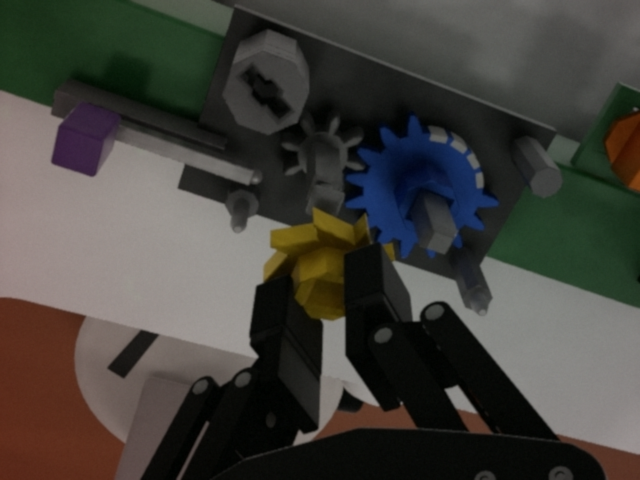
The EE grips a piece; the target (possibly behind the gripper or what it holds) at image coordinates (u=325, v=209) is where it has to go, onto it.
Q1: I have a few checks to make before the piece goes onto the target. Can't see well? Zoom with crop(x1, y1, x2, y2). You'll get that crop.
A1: crop(250, 160, 420, 330)
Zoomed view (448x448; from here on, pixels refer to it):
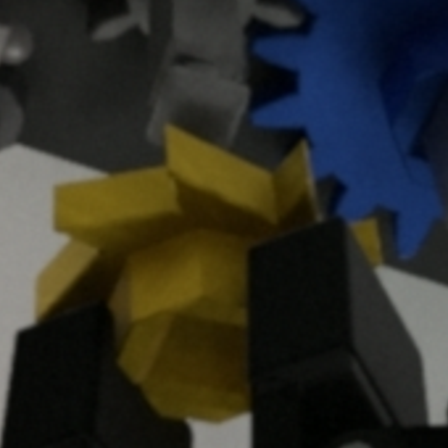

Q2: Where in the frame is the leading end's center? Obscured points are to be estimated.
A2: (203, 247)

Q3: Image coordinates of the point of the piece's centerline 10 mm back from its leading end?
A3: (208, 329)

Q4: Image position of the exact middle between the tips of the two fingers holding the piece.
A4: (221, 334)

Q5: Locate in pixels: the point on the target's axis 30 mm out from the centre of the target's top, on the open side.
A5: (206, 293)

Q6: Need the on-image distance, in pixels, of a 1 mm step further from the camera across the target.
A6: 9.2

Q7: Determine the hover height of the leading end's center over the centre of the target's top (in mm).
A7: 14.5

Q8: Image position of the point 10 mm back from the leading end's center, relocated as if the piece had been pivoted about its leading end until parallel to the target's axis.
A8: (206, 305)

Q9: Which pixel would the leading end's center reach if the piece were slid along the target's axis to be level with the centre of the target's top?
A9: (199, 172)

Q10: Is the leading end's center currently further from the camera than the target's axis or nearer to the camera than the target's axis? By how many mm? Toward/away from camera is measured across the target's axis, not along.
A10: 4.7 mm further

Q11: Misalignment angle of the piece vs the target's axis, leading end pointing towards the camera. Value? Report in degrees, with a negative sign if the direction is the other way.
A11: 16

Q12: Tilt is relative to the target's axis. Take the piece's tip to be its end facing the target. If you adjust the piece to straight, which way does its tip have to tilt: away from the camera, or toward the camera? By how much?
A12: Away from the camera, 16 degrees

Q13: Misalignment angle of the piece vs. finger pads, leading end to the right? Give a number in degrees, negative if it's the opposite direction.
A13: 0
